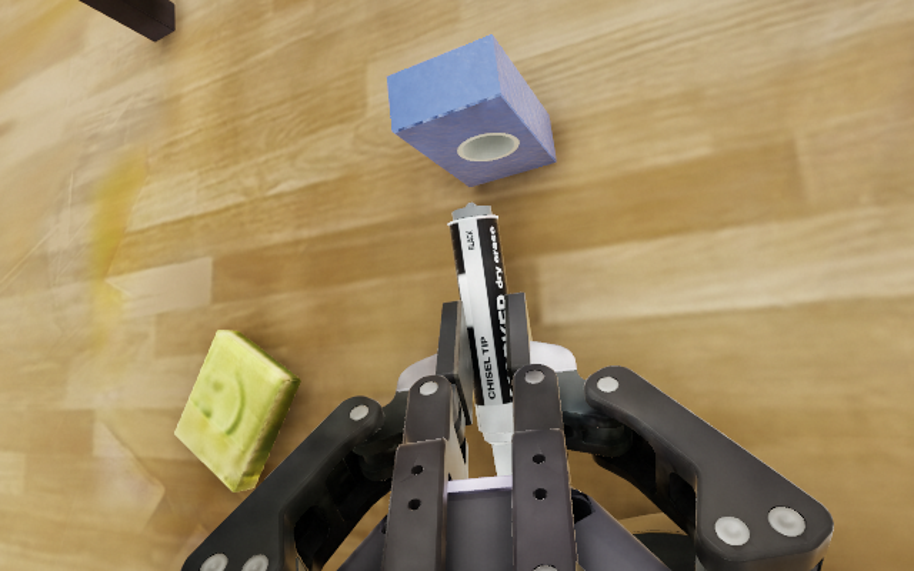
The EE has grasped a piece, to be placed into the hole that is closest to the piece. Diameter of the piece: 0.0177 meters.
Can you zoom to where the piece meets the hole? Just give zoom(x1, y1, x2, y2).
zoom(280, 70, 610, 400)
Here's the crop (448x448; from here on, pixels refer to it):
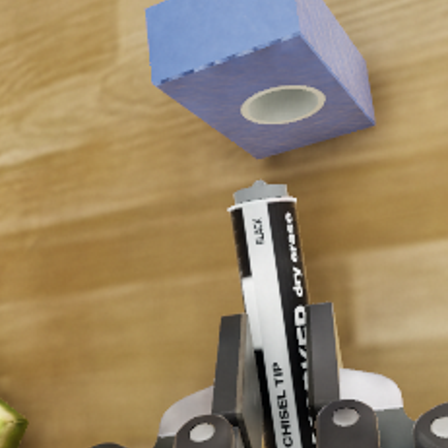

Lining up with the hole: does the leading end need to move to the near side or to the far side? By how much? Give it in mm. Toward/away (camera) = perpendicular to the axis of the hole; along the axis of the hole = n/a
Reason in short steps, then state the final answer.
Leading end at (258, 180), hole at (283, 105)
Gap along the axis ≈ 21.2 mm
Pushed straight in, it lands at (249, 104)
Its miss has a component of 6.7 px to the near side
Scale that way ≈ 1.67 px/mm
Offset = 6.7 / 1.67 = 4.0 mm
Answer: far side, 4.0 mm

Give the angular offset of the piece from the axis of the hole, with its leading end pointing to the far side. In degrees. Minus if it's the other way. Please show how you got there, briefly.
If it were straight, the piece would be seen about 70° from end-on
It's seen about 80° from end-on
Its back end leans 80 - 70 = 10° to the far side, so its leading end points to the near side
Answer: -10
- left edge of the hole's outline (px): (247, 111)
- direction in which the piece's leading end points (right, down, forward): [-0.14, -0.99, 0.03]
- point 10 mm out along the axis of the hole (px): (287, 140)
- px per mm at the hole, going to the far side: 1.6
